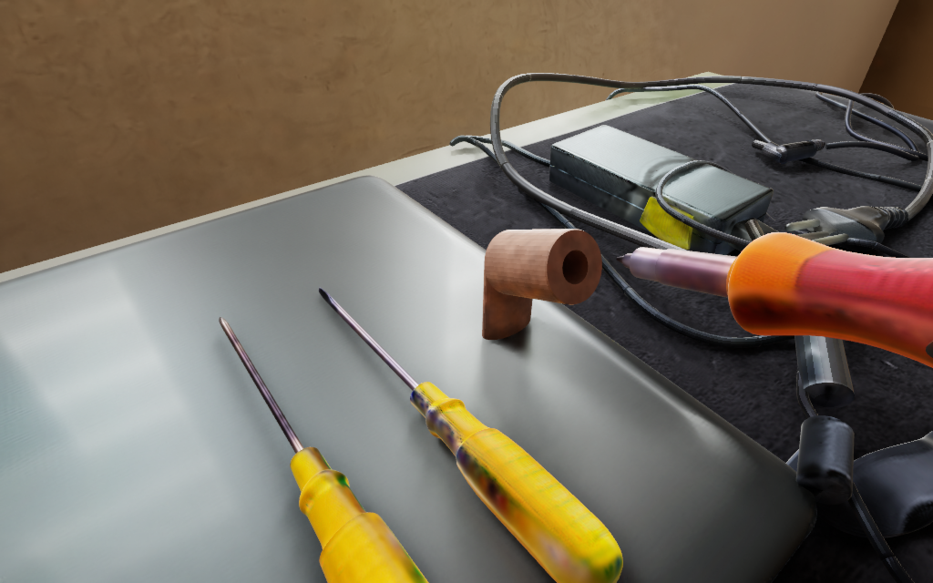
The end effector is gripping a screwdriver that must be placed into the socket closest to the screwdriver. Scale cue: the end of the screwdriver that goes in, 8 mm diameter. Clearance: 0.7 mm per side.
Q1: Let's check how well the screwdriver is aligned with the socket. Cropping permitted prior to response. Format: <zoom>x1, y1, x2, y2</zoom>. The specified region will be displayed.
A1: <zoom>460, 100, 710, 350</zoom>
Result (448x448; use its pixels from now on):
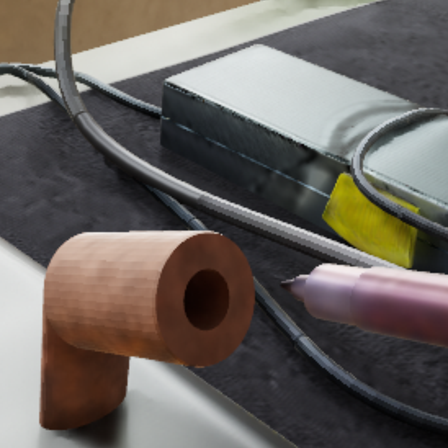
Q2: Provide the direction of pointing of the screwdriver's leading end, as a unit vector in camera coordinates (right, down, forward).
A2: [-0.43, -0.17, 0.88]
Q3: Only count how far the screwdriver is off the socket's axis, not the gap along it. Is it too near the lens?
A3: Yes
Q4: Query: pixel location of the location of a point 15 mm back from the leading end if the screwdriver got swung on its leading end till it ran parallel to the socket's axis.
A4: (376, 289)
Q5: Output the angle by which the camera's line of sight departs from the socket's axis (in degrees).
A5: 44 deg
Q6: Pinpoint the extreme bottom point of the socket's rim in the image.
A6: (204, 330)
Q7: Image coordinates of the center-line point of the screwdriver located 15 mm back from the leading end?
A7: (366, 298)
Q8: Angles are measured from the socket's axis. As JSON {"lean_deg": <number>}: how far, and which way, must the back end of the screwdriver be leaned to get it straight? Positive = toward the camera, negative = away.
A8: {"lean_deg": -6}
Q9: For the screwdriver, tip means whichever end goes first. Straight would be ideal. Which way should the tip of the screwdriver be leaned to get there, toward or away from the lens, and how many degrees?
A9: Toward the lens, 6°
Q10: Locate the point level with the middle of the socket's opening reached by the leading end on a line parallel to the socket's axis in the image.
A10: (198, 280)
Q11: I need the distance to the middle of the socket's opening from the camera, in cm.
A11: 14.8 cm
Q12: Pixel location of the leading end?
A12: (282, 284)
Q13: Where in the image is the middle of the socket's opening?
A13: (207, 299)
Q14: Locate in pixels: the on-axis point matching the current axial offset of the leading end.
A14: (290, 306)
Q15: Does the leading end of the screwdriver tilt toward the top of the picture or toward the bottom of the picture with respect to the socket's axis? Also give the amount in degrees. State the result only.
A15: up, 5 deg
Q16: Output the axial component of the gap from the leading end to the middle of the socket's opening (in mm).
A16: 16.5 mm
